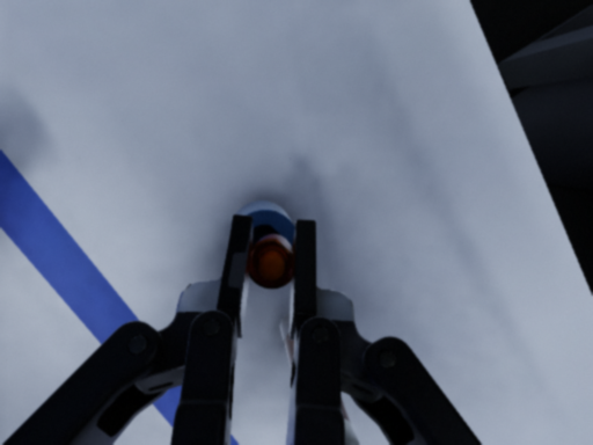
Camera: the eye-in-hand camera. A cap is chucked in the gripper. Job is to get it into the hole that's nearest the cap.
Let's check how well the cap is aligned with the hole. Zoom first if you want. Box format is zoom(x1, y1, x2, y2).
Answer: zoom(190, 170, 310, 290)
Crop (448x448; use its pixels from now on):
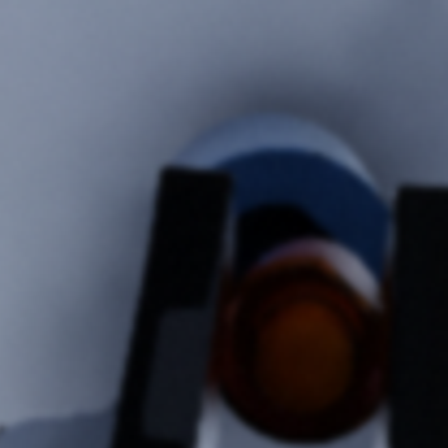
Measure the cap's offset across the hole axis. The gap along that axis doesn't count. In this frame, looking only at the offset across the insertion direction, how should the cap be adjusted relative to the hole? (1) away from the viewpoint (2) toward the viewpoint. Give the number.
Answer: 1
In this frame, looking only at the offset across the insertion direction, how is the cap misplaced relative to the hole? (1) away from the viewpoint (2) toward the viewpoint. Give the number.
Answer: 2
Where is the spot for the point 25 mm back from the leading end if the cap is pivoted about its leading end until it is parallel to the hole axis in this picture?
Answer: [334, 377]
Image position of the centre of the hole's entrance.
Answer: [278, 277]
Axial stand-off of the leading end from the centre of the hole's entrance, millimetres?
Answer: 21.6 mm
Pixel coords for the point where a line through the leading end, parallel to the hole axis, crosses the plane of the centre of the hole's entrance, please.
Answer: [294, 255]
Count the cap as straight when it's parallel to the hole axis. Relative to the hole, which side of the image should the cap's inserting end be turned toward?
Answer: Left
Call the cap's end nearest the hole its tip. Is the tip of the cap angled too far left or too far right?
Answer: Too far right
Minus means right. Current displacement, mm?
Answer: -2.7 mm
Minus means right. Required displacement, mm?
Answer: 2.7 mm
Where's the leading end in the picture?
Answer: [310, 303]
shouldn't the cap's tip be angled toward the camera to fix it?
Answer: yes
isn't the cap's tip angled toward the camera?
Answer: no
